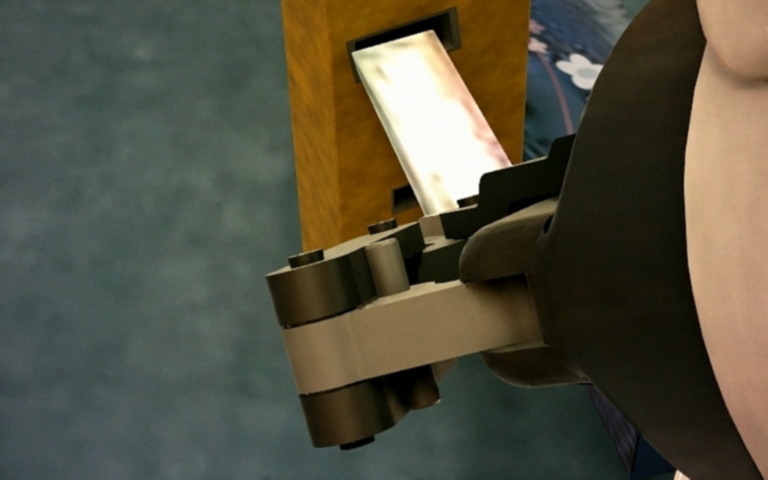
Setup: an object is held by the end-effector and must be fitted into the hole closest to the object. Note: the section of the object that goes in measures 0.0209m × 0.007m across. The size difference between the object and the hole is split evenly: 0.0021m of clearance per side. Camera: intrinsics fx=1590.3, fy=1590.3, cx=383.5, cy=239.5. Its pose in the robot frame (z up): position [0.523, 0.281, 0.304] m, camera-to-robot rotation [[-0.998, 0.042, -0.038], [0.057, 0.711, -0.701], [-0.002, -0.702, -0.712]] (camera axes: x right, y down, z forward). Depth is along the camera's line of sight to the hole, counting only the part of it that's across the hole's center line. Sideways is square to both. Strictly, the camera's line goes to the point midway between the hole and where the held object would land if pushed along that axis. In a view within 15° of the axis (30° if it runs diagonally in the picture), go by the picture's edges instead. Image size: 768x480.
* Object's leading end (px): (393,51)
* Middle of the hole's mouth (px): (405,45)
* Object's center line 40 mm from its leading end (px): (462,180)
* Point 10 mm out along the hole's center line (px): (425,70)
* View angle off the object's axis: 50°
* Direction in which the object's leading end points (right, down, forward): [-0.36, -0.75, 0.56]
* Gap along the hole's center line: 4.1 mm
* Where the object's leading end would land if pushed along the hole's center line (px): (385,40)

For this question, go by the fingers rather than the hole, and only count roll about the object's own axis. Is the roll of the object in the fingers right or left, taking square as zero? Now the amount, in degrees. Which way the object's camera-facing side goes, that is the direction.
Left, 2°

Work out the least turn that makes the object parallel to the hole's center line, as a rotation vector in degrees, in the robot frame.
[7, 3, 5]

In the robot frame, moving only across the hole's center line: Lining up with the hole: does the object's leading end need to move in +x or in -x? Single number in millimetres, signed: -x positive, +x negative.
4.7

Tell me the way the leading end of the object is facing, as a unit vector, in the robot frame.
[0.31, -0.94, 0.13]

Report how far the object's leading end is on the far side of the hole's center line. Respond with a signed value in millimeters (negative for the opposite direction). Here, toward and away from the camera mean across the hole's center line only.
-5.2

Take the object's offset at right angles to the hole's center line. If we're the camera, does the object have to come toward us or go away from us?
away from us

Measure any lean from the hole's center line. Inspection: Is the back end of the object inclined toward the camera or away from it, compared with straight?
The back end is inclined 4° away from the camera.

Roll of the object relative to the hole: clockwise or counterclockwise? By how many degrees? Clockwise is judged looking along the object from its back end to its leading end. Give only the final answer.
Counterclockwise, 1°

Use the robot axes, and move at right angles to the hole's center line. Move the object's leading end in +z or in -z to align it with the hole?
-z

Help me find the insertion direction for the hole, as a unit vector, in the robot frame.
[0.39, -0.92, 0.00]

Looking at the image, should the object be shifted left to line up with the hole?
No

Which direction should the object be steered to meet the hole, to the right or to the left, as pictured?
It should be steered to the right.
